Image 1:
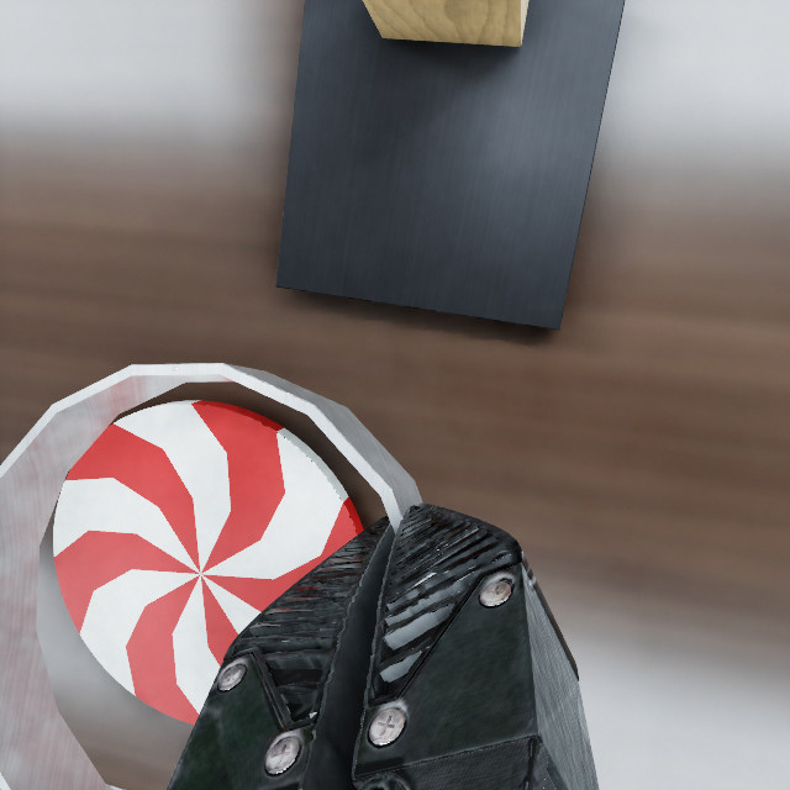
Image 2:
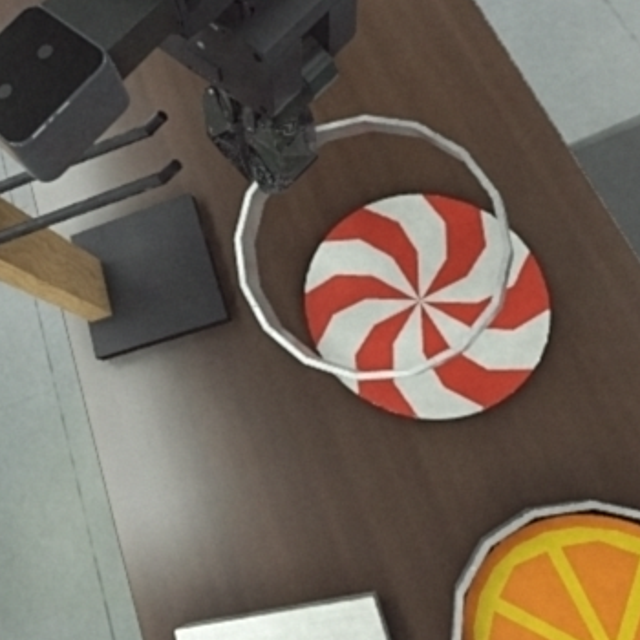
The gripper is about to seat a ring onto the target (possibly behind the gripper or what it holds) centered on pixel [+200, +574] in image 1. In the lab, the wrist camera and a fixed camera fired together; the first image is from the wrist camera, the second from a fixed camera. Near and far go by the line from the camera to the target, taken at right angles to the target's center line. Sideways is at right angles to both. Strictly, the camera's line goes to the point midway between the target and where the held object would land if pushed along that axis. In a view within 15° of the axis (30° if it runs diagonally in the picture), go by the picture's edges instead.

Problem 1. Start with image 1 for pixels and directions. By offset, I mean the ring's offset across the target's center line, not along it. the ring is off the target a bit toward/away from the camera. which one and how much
toward, 30.5 mm
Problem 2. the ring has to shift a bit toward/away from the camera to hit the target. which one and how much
away, 30.5 mm
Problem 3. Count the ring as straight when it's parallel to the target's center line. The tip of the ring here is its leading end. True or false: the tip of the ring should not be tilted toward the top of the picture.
False
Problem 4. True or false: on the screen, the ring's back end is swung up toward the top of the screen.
True
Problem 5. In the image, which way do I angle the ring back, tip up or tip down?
Tip up
